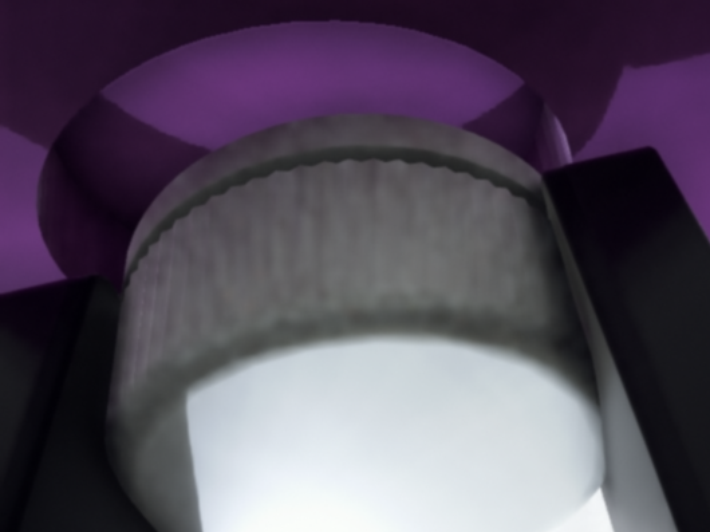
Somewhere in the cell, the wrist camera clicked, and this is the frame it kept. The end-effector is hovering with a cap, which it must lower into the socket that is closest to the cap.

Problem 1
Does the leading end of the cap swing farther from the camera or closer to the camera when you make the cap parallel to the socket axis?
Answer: closer

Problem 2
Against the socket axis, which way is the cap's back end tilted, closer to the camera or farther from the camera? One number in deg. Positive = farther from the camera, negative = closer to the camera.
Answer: -10

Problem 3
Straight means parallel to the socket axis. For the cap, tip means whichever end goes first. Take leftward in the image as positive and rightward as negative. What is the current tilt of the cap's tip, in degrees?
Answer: -3°

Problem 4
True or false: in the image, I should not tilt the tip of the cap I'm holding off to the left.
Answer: False

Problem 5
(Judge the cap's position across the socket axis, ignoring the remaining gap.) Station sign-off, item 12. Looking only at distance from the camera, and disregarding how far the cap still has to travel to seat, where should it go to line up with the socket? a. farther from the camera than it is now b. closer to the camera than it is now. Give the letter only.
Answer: b

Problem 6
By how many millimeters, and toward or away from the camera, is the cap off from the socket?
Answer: 0.8 mm away from the camera.

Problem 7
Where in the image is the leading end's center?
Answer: (359, 296)

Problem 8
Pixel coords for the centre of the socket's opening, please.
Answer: (317, 226)

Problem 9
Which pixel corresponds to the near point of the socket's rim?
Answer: (286, 22)

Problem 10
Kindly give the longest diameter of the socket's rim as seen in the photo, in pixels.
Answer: 537

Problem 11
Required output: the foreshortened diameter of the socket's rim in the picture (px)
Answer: 332

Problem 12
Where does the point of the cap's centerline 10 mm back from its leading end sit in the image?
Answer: (367, 416)

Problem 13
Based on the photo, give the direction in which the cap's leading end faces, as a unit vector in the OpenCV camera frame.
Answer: [-0.10, -0.75, 0.65]

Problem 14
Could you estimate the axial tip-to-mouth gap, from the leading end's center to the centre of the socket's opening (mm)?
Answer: 5.7

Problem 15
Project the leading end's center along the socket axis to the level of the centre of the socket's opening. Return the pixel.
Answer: (350, 229)

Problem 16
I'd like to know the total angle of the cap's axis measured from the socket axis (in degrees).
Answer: 11
